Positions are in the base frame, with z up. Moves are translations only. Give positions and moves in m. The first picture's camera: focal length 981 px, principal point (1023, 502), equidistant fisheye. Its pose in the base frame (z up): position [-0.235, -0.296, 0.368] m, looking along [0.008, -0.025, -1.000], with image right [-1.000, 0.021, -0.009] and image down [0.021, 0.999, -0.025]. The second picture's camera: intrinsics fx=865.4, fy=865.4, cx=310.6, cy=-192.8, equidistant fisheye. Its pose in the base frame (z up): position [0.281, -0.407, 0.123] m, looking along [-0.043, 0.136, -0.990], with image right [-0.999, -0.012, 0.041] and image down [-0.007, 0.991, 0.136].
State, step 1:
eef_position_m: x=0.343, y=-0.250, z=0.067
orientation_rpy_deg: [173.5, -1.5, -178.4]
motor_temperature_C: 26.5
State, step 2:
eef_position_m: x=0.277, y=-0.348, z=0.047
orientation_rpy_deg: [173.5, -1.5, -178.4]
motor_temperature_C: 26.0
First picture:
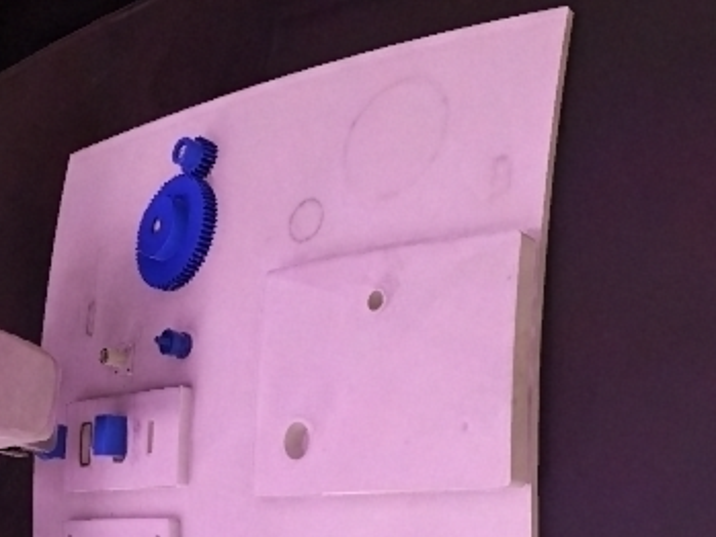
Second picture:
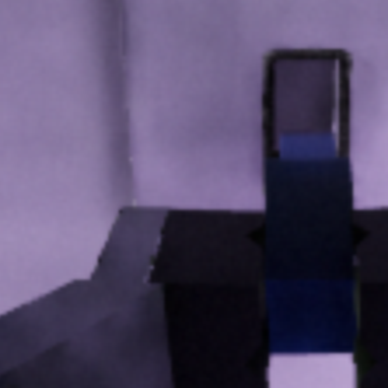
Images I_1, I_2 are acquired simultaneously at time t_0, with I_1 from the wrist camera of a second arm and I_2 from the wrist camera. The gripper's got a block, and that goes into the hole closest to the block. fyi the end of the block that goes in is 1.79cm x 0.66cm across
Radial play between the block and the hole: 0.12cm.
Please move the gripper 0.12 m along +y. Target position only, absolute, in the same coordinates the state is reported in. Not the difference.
x=0.277, y=-0.228, z=0.047

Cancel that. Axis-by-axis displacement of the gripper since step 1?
x=-0.066, y=-0.098, z=-0.020

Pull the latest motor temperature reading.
26.0 C
